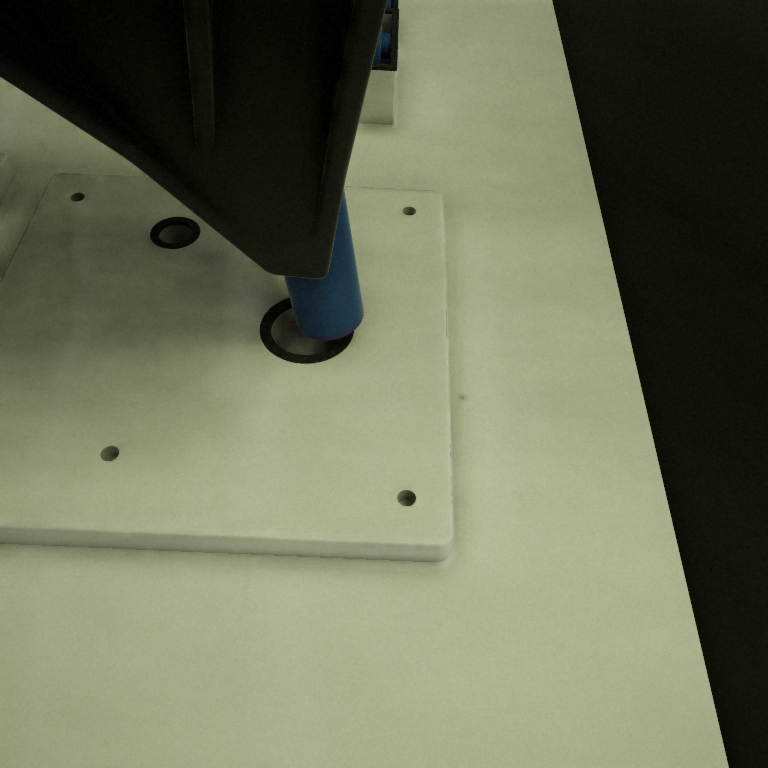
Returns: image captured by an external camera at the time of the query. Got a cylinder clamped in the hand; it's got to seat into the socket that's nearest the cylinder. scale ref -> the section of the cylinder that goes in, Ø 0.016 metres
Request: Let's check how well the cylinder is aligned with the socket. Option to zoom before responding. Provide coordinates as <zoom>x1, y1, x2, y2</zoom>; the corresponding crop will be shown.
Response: <zoom>220, 230, 440, 450</zoom>
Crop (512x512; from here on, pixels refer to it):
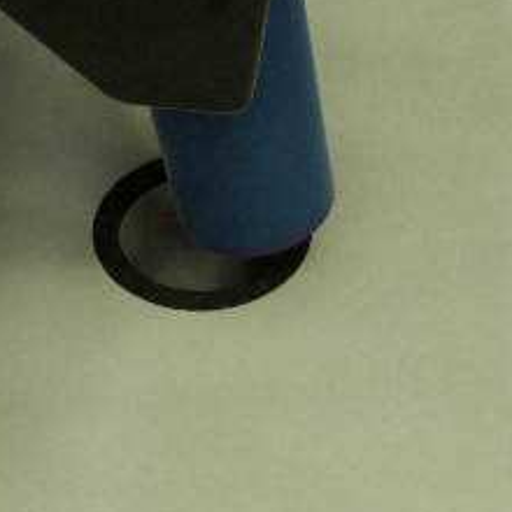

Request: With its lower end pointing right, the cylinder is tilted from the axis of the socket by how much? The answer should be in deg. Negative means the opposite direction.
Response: 8

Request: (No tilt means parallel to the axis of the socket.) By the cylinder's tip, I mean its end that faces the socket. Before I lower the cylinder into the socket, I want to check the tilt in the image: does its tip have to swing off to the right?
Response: No

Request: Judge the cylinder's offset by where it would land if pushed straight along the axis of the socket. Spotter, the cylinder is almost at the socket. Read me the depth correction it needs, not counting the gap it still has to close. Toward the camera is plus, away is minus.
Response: -1 mm

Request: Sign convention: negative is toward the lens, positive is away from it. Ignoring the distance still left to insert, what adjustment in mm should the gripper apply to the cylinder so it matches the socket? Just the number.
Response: 1

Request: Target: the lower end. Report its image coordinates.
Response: [256, 201]

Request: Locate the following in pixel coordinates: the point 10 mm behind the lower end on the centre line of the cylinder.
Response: [240, 128]

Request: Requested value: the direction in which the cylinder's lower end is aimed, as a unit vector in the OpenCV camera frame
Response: [0.10, 0.63, 0.77]

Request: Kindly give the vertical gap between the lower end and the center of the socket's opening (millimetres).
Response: 4 mm

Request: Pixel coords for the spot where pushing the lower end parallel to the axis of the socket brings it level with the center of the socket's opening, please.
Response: [257, 230]
